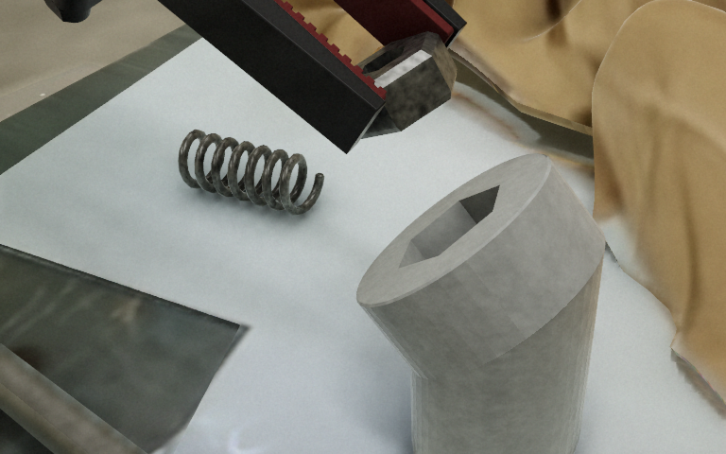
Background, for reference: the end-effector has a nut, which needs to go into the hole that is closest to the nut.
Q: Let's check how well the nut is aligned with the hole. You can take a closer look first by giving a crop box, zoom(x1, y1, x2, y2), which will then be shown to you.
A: zoom(330, 30, 640, 340)
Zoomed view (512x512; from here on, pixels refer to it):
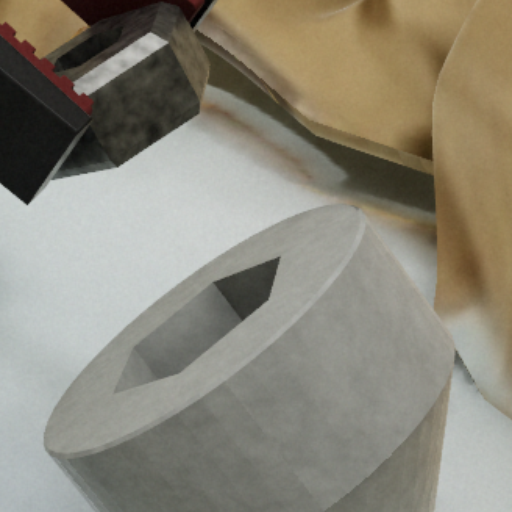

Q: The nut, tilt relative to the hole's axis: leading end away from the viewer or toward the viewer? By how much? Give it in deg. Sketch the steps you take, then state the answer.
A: If it were straight, the nut would be seen about 82° from end-on
It's seen about 74° from end-on
Its rear end leans 82 - 74 = 8° toward the viewer, so its leading end points away from the viewer
Answer: away, 8°

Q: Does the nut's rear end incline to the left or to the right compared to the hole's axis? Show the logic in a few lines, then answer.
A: Leading end at (131, 128)
10 mm back along its center line: (102, 78)
If it were straight, that would be at (95, 81)
The difference has a component of 7.5 px to the right
At about 6.01 px/mm, that's 7.5 / 6.01 = 1.2 mm
Its rear end leans asin(1.2 / 10) = 7° that way, so its leading end points to the left
Answer: right

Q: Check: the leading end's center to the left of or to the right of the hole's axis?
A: right

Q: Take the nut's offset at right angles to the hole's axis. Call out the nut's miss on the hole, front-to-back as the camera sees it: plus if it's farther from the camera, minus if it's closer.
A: +16.3 mm

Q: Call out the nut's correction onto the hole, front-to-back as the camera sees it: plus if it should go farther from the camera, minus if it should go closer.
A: -16.3 mm
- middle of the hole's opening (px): (197, 324)
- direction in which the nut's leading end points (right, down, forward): [0.49, 0.79, 0.36]
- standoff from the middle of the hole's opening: 30.0 mm
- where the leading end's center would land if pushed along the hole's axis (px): (234, 266)
